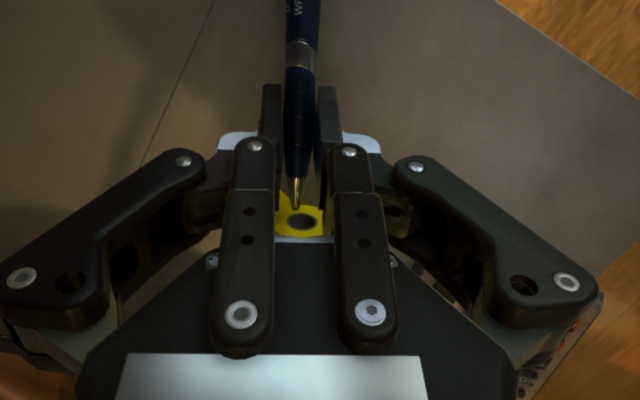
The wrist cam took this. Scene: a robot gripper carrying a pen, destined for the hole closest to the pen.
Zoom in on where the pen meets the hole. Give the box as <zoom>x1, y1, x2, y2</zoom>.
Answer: <zoom>240, 130, 360, 250</zoom>
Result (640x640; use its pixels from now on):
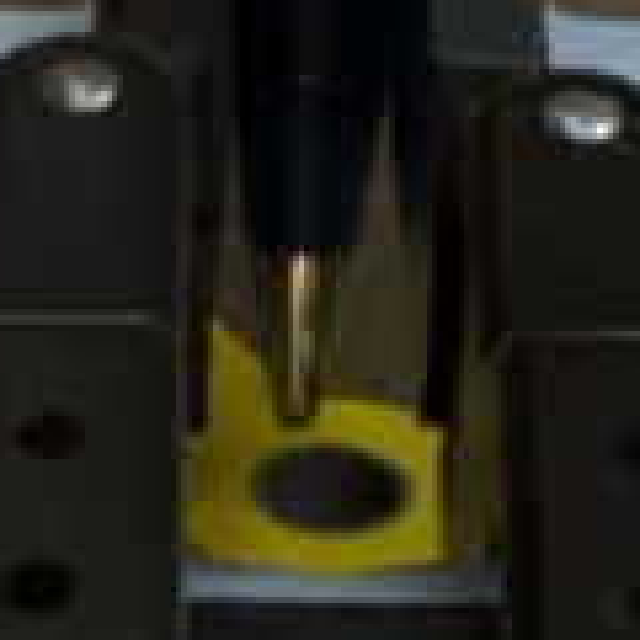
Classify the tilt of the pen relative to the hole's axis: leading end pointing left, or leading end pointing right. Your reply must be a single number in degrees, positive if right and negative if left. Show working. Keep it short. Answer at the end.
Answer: Leading end at [295, 421]
30 mm back along its center line: [310, 25]
If it were straight, that would be at [314, 36]
The difference has a component of 4.2 px left
At about 15.27 px/mm, that's 4.2 / 15.27 = 0.3 mm
Its rear end leans asin(0.3 / 30) = 1° that way, so its leading end points right
=> +1
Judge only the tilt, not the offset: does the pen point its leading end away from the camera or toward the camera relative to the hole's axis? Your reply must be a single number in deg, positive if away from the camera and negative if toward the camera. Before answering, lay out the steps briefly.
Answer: If it were straight, the pen would be seen about 57° from end-on
It's seen about 61° from end-on
Its rear end leans 61 - 57 = 4° away from the camera, so its leading end points toward the camera
=> -4
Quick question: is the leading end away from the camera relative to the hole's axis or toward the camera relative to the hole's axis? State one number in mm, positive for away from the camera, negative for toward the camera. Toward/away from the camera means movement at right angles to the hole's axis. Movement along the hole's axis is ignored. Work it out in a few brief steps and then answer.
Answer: Leading end at [295, 421], hole at [331, 489]
Gap along the axis ≈ 3.0 mm
Pushed straight in, it lands at [293, 456]
Its miss has a component of 30.1 px away from the camera
Scale that way ≈ 7.85 px/mm
Offset = 30.1 / 7.85 = 3.8 mm
=> +3.8
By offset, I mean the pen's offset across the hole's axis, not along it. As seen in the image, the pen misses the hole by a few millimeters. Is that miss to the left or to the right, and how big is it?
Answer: To the left, 2.8 mm
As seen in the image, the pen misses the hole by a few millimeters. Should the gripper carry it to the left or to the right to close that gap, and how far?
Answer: To the right, 2.8 mm
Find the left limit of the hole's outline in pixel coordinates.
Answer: [260, 485]
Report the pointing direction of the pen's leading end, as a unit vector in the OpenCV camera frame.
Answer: [-0.06, 0.88, 0.47]
